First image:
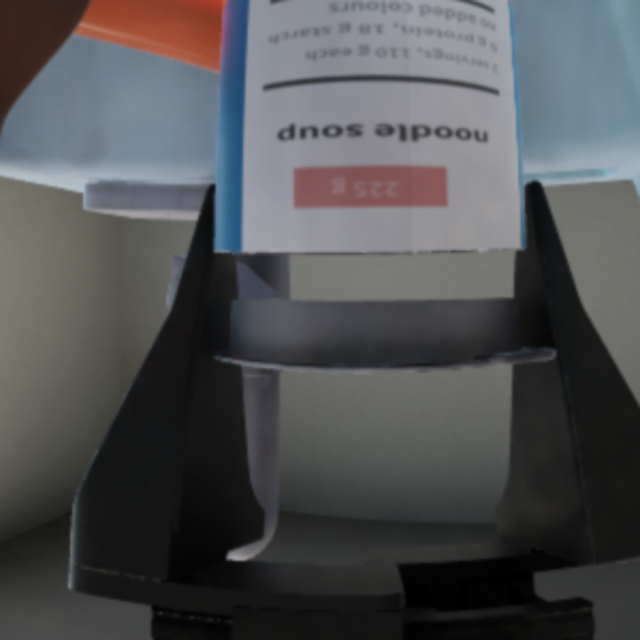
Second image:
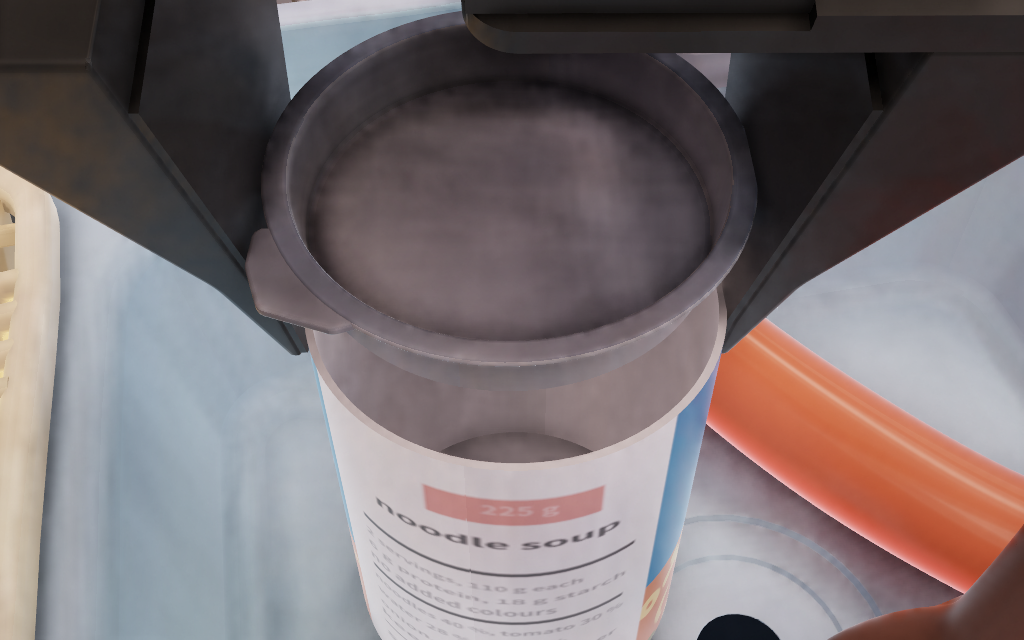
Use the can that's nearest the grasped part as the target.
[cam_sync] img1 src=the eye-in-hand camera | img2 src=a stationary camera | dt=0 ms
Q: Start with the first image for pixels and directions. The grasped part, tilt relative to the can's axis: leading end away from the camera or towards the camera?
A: away
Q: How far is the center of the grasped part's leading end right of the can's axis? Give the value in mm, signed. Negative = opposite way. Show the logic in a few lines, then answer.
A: Leading end at (375, 302), can at (370, 253)
Gap along the axis ≈ 10.4 mm
Pushed straight in, it lands at (374, 253)
Its miss has a component of 4.1 px right
Scale that way ≈ 4.9 px/mm
Offset = 4.1 / 4.9 = 0.8 mm
Final answer: 0.8
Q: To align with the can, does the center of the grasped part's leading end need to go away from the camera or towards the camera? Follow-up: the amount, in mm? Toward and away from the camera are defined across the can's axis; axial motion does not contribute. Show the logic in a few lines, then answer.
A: The first image: leading end at (375, 302), can at (370, 253)
The second image: leading end at (509, 218), can at (515, 294)
Let g be the gap along the axis, d the offset away from the first image's camera, and s the offset to the right in the first image
s ≈ 0.8 mm
In the first image it looks 10.4 mm out along the axis: 1.0 g + 0.01 d = 10.4
In the second image it looks 10.8 mm out along the axis: 0.68 g + 0.73 d = 10.8
Solving: g = 10.3 mm, d = 5.2 mm
Final answer: 5.2 mm towards
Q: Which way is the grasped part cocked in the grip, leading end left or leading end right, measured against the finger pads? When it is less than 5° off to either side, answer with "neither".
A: neither
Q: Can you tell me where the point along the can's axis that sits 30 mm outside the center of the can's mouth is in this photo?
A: (372, 399)
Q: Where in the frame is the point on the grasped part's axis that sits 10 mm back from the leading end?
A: (375, 350)
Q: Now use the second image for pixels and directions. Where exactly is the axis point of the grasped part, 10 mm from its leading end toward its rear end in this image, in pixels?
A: (509, 169)
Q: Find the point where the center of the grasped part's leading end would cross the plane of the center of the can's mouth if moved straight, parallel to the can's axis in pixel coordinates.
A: (510, 269)
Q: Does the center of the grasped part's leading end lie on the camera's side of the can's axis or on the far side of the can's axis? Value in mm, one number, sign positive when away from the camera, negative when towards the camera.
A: 5.1
